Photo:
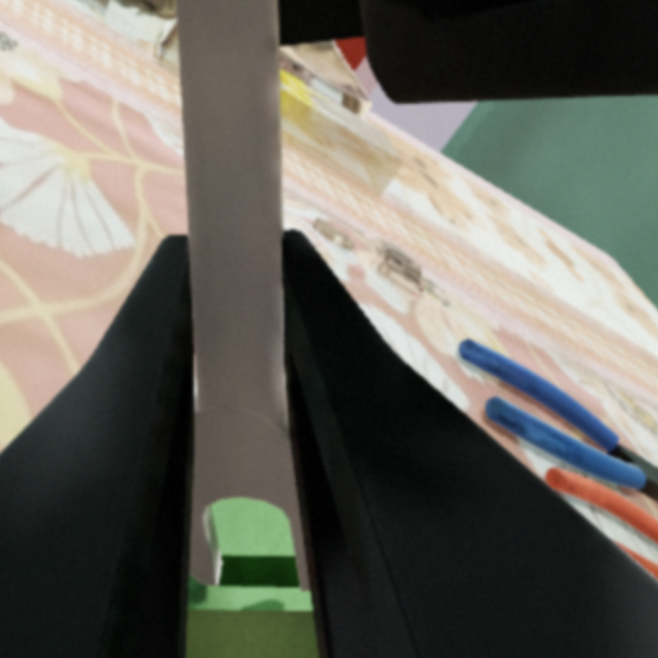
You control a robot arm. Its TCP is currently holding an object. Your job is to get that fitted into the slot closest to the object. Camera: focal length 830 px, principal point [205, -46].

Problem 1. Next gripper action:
Swing the object's tail end 3° right and 6° to the far side, pivoting on its leading end. Roll it 10° counterclockwise, as seen from its tail end. Move the object 9.2 mm right and 4.3 mm to the far side. Then guide it straight in.
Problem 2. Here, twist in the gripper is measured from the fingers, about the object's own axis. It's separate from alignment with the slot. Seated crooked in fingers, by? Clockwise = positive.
+11°
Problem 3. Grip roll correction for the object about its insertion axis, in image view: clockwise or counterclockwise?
counterclockwise
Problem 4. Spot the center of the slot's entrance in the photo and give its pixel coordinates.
[311, 571]
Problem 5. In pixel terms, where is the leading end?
[249, 578]
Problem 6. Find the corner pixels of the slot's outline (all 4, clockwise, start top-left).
[212, 554], [407, 557], [415, 589], [212, 586]
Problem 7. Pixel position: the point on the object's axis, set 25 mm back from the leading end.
[241, 436]
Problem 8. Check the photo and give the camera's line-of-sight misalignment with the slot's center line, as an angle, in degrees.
45
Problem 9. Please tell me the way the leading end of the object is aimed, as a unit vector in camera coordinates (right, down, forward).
[0.05, 0.97, 0.24]
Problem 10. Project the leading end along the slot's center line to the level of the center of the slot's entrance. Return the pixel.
[249, 591]
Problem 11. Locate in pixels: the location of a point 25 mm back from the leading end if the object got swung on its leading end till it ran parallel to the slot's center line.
[251, 423]
